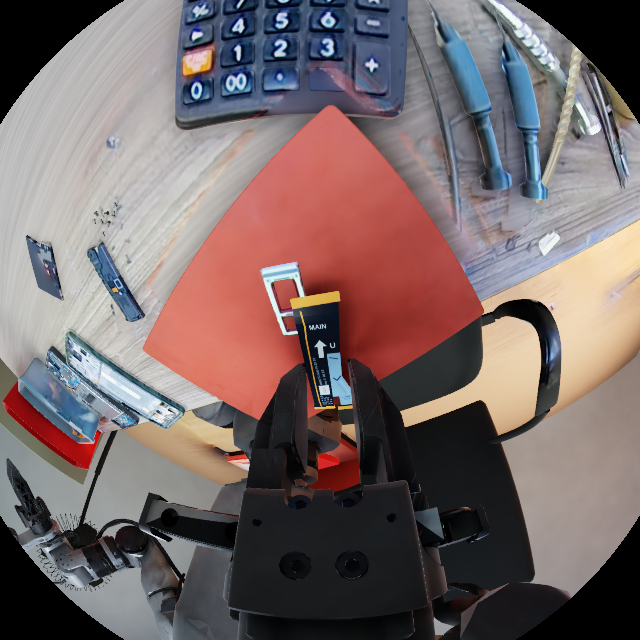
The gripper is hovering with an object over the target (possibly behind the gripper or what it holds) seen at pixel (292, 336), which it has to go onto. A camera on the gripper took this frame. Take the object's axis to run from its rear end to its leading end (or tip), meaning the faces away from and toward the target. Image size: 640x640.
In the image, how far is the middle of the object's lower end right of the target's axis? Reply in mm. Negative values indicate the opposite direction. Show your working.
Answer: Leading end at [324, 368], target at [292, 336]
Gap along the axis ≈ 6.9 mm
Pushed straight on, it lands at [324, 358]
Its miss has a component of 32.7 px right
Scale that way ≈ 2.02 px/mm
Offset = 32.7 / 2.02 = 16.2 mm
Answer: +16.2
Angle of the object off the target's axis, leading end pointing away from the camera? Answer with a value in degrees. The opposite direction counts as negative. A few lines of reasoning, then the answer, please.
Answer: If it were straight, the object would be seen about 49° from end-on
It's seen about 54° from end-on
Its rear end leans 54 - 49 = 5° farther from the camera, so its leading end points closer to the camera
Answer: -5
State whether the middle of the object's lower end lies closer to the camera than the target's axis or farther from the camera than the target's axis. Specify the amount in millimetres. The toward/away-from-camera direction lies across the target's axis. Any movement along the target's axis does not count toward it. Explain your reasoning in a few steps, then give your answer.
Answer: Leading end at [324, 368], target at [292, 336]
Gap along the axis ≈ 6.9 mm
Pushed straight on, it lands at [324, 358]
Its miss has a component of 19.8 px farther from the camera
Scale that way ≈ 1.44 px/mm
Offset = 19.8 / 1.44 = 13.8 mm
Answer: 13.8 mm farther
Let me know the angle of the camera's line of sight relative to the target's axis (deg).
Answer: 42
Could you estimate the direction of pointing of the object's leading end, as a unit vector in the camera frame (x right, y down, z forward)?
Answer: [0.00, -0.69, 0.73]
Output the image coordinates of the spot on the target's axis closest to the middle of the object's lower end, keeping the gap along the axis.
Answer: [291, 346]
